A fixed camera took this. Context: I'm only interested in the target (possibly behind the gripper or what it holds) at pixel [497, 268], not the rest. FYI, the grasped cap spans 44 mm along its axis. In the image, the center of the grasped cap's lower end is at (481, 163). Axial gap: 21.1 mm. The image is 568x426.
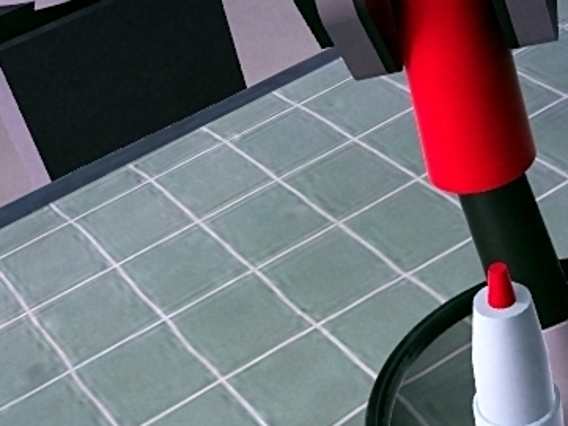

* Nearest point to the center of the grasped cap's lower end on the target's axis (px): (482, 163)
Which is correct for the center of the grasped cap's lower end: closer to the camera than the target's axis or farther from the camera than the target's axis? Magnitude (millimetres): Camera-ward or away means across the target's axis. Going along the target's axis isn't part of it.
0.0 mm
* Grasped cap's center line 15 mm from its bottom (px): (461, 77)
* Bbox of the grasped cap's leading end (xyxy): [428, 134, 536, 194]
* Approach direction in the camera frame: [0.22, 0.72, 0.66]
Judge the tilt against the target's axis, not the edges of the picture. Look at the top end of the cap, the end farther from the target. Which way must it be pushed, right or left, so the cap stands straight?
Right
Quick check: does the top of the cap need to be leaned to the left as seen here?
No.
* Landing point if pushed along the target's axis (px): (497, 268)
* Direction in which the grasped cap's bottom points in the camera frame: [0.29, 0.74, 0.61]
